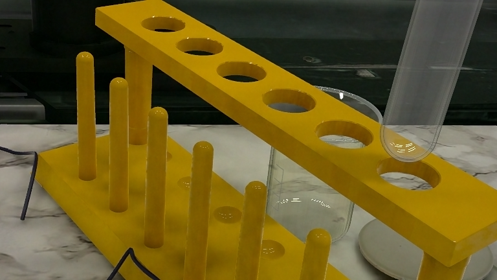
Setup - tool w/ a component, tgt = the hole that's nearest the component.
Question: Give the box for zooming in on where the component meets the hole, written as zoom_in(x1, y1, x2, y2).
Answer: zoom_in(217, 0, 497, 280)
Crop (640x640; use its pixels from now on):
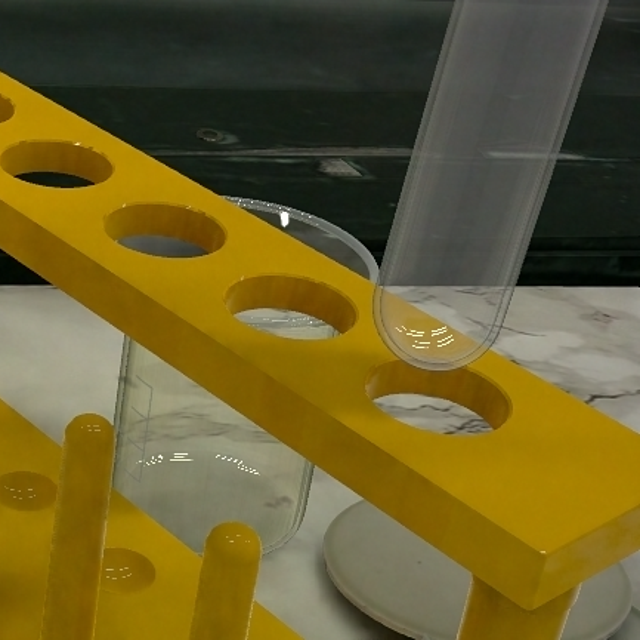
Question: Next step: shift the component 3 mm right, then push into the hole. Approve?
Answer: No. Swing the component's top 3° left, pivoting on its lower end. Then make that move, and slide it straight in.
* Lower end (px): (421, 361)
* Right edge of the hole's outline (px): (510, 411)
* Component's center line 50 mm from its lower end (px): (515, 51)
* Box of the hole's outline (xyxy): [365, 357, 509, 434]
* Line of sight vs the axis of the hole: 60°
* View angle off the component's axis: 63°
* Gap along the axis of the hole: 5 mm
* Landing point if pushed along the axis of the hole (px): (415, 387)
